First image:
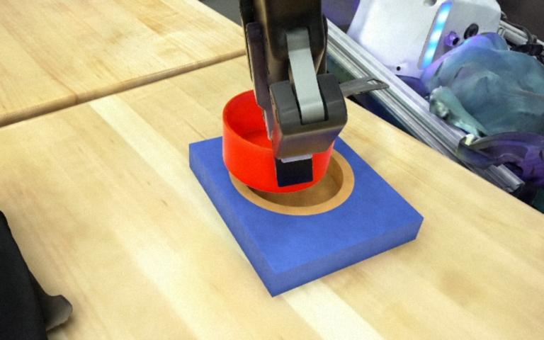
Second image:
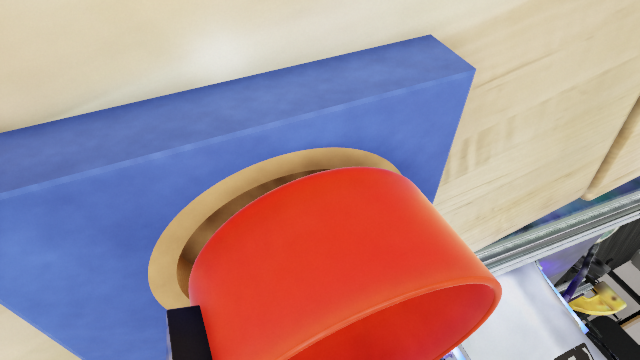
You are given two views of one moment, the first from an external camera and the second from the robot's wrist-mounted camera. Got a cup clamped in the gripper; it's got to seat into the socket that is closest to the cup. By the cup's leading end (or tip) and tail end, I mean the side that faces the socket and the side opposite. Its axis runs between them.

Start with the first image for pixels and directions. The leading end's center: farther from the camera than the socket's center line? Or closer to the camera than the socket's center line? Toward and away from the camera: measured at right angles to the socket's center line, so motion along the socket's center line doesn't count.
closer
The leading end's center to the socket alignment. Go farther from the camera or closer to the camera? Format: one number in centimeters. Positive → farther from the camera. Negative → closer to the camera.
0.4
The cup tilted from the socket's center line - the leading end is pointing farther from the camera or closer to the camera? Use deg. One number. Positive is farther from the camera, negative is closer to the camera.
0
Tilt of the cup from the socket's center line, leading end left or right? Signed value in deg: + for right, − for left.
0
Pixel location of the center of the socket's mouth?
(291, 170)
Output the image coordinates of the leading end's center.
(275, 160)
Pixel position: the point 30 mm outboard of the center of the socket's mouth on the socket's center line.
(297, 135)
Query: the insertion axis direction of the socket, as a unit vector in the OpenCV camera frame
[-0.09, 0.77, 0.63]
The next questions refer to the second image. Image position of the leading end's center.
(312, 252)
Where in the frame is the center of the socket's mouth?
(292, 251)
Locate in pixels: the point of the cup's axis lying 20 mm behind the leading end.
(340, 313)
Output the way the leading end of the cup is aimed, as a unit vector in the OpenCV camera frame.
[-0.38, -0.68, 0.63]
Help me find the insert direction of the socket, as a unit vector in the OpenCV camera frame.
[-0.38, -0.67, 0.63]
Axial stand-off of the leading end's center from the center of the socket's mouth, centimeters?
1.0 cm
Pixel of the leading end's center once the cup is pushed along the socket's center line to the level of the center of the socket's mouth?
(300, 225)
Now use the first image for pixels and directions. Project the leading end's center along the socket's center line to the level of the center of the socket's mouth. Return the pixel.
(273, 172)
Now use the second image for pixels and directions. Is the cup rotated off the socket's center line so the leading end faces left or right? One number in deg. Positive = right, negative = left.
0
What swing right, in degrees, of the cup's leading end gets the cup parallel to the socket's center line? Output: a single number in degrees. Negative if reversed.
0
